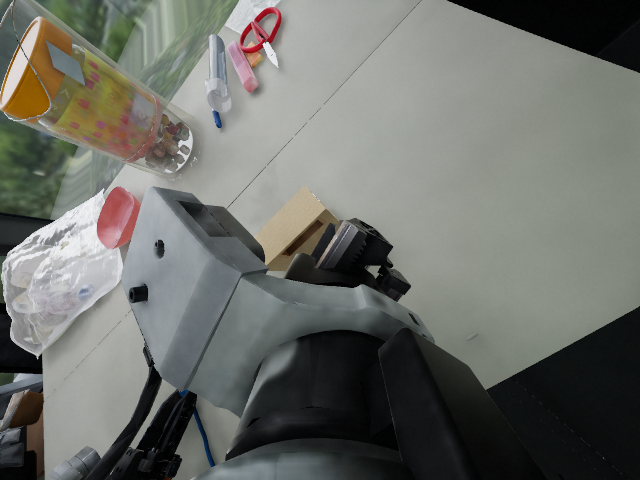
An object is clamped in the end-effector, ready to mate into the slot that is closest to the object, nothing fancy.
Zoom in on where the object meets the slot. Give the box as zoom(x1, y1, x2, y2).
zoom(210, 140, 390, 320)
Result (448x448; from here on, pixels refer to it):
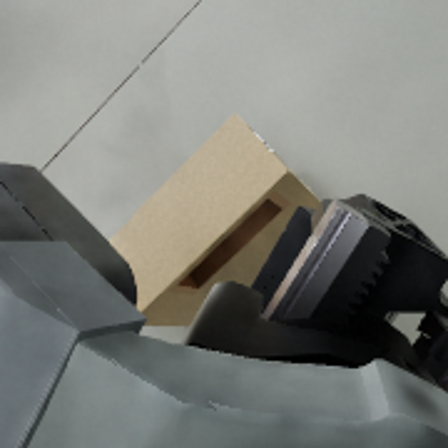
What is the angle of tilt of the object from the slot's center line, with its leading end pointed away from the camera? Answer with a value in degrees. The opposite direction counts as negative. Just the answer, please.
5
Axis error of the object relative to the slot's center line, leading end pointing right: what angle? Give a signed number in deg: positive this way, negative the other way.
-11
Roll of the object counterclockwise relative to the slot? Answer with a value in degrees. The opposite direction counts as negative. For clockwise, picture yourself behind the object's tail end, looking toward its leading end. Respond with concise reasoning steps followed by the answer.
Across its leading end, its midline runs from (236, 331) to (310, 207)
Matched to the slot, that would run from (228, 332) to (316, 211)
So it's rolled about 13° counterclockwise
=> 13
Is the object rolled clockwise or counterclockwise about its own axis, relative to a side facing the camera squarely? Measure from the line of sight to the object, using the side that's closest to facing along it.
Counterclockwise
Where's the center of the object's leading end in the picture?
(271, 272)
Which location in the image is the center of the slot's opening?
(231, 246)
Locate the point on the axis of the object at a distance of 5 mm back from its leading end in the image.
(281, 280)
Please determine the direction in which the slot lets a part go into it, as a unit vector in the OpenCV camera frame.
[-0.59, -0.72, 0.36]
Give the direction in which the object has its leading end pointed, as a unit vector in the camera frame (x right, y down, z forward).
[-0.71, -0.56, 0.42]
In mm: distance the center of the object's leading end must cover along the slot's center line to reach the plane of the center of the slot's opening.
33.2 mm
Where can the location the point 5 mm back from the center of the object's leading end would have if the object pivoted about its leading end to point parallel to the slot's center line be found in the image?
(279, 282)
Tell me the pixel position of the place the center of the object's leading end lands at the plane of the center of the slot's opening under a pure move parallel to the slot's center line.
(222, 210)
